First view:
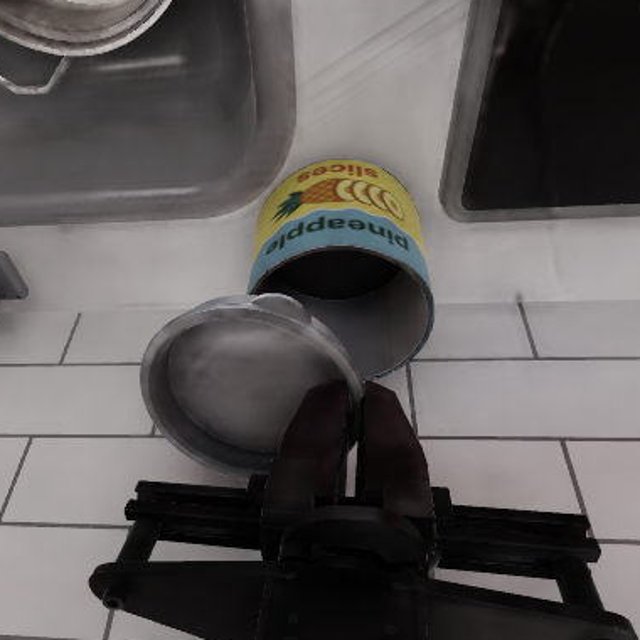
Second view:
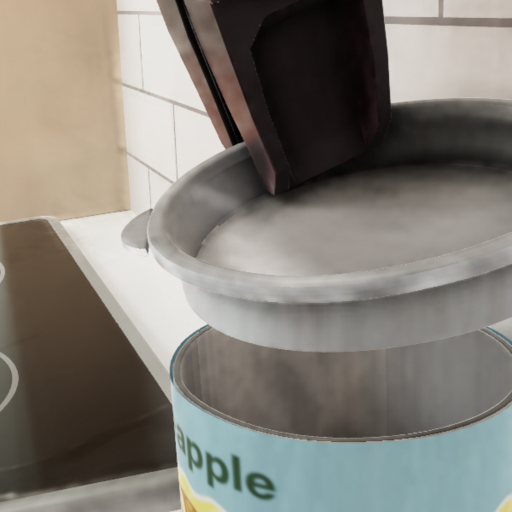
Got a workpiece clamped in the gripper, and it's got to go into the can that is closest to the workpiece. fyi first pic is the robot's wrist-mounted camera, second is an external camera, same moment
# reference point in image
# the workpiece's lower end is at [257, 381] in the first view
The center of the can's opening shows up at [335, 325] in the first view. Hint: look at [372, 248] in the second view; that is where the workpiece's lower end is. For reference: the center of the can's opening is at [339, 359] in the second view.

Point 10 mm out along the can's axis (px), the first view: [335, 346]
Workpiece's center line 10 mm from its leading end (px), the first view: [250, 403]
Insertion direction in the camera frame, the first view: [0.08, -0.80, 0.60]
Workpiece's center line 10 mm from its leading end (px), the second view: [362, 189]
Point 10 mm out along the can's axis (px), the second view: [338, 309]
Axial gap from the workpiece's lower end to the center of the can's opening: 29.4 mm
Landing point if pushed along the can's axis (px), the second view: [375, 419]
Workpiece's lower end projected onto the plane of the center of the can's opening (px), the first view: [265, 314]

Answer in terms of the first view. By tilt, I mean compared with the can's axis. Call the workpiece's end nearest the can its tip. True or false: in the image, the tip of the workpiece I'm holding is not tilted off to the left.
True

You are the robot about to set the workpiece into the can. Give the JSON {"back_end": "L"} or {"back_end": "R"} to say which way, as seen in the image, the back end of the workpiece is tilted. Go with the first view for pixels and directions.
{"back_end": "L"}

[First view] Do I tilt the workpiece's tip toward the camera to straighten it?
Yes.

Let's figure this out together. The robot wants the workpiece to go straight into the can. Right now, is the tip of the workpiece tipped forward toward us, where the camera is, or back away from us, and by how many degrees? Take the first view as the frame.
Back away from us, 10.4 degrees.

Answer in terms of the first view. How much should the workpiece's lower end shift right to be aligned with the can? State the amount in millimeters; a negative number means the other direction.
23.8

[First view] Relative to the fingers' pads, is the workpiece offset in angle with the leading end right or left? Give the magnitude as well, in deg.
Right, 1.3 degrees

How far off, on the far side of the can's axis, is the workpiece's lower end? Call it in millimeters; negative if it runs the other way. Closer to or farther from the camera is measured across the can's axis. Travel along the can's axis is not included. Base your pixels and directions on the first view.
-3.0

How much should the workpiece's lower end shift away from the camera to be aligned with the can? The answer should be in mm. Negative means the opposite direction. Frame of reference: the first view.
3.0

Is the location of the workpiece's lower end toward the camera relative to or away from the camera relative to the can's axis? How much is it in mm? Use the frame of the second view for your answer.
Toward, 23.3 mm

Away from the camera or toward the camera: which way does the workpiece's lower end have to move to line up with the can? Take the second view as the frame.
Away
